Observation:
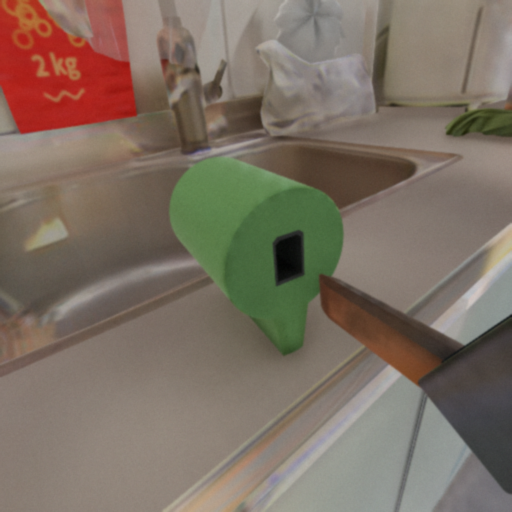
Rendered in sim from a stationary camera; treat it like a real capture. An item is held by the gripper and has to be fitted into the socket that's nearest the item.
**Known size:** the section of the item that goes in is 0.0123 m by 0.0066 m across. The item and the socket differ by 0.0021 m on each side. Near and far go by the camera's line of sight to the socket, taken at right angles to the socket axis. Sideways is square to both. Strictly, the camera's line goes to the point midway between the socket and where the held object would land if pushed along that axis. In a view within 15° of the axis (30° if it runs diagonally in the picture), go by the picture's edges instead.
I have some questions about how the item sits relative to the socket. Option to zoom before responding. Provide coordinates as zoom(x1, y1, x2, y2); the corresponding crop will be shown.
zoom(240, 150, 480, 390)
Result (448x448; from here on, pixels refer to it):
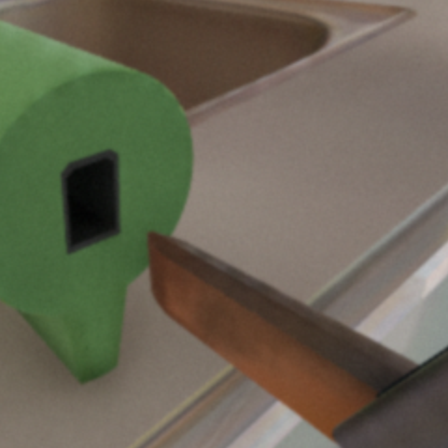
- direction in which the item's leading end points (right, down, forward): [-0.46, -0.31, 0.83]

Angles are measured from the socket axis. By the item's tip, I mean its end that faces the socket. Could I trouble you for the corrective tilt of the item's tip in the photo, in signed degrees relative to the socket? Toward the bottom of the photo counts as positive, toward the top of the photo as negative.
-3.1°

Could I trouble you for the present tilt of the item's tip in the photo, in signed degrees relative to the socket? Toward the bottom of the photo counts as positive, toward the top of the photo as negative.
+3.1°
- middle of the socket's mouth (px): [92, 201]

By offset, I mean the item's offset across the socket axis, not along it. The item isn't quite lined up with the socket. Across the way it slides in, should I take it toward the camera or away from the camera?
toward
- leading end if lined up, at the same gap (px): [152, 244]
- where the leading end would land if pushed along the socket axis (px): [88, 215]
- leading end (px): [148, 259]
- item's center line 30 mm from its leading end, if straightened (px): [292, 365]

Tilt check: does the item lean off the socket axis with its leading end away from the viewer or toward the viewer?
away

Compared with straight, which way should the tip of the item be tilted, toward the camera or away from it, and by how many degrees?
Toward the camera, 4.9°
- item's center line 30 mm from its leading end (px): [291, 349]
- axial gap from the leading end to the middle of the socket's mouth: 18.3 mm
